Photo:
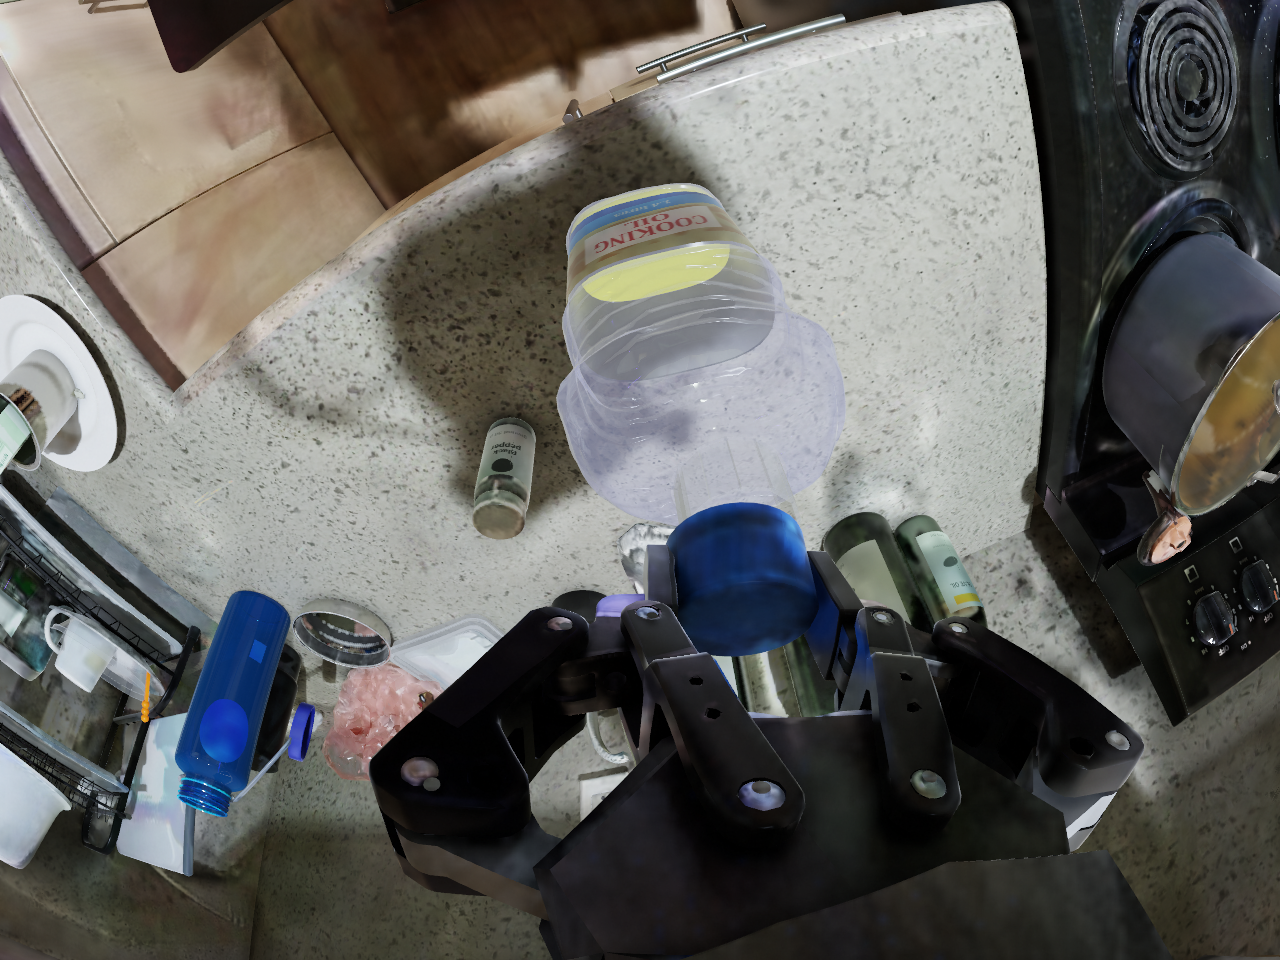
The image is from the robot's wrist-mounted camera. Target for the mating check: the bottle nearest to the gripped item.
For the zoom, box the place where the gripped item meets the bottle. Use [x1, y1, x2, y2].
[610, 430, 850, 670]
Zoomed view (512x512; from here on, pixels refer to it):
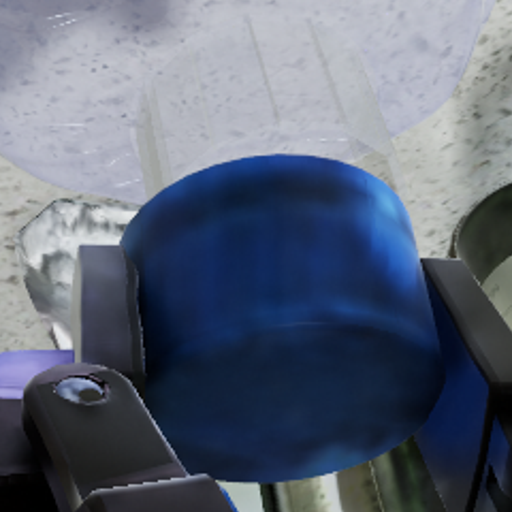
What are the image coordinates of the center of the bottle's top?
(282, 216)
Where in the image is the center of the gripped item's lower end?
(264, 247)
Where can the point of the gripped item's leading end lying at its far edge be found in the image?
(285, 325)
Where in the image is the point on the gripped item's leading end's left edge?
(118, 274)
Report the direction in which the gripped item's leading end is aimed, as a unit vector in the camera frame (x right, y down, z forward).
[-0.01, -0.73, 0.69]
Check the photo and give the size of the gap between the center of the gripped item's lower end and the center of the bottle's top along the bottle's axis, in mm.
1.8
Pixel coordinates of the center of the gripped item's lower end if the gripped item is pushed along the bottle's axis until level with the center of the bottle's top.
(261, 238)
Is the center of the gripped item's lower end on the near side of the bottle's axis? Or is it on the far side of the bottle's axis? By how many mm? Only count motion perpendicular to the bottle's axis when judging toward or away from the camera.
3.4 mm to the far side
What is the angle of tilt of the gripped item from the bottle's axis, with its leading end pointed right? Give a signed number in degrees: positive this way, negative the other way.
5
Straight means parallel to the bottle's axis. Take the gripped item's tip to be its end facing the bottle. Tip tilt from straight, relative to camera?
3° toward the camera.
